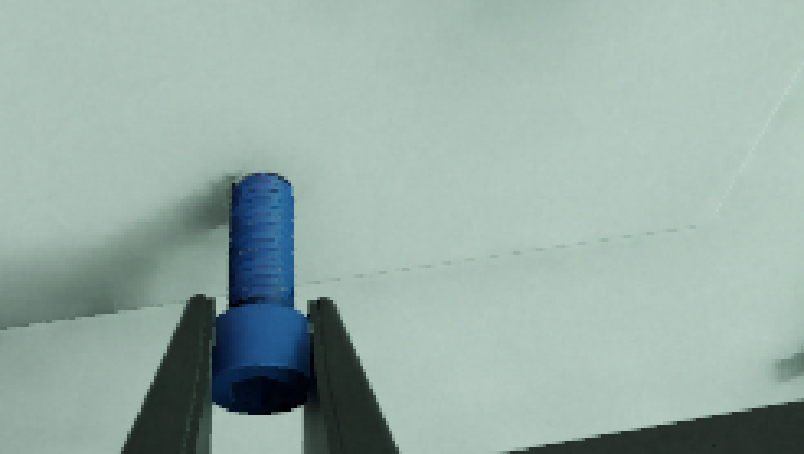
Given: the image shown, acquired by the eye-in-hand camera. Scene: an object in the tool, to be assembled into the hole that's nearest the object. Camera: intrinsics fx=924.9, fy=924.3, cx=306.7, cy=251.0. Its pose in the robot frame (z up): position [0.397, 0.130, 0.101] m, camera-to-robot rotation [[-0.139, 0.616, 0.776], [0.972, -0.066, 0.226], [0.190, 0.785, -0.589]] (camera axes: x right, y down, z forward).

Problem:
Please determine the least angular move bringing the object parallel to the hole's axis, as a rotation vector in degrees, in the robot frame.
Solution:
[-9, -3, 0]

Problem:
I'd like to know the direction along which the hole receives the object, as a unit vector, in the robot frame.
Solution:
[0.00, 0.00, -1.00]

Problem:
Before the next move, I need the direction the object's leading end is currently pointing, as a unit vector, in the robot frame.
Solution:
[-0.06, 0.15, -0.99]

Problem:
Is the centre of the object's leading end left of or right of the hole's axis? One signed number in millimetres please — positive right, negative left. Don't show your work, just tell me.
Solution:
0.5

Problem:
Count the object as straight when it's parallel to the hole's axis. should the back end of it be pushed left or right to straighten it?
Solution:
right

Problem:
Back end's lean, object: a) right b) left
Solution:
b

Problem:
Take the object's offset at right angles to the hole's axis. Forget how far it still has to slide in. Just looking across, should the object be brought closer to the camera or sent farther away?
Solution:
farther away
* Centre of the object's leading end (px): (262, 194)
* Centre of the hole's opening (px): (258, 196)
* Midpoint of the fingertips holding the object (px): (265, 337)
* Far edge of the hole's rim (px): (263, 217)
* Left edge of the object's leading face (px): (230, 197)
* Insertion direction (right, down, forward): [-0.19, -0.79, 0.59]
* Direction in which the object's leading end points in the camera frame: [-0.03, -0.82, 0.57]
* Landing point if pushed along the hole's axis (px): (259, 179)
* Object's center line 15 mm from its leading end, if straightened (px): (282, 288)
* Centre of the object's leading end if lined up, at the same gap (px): (261, 211)
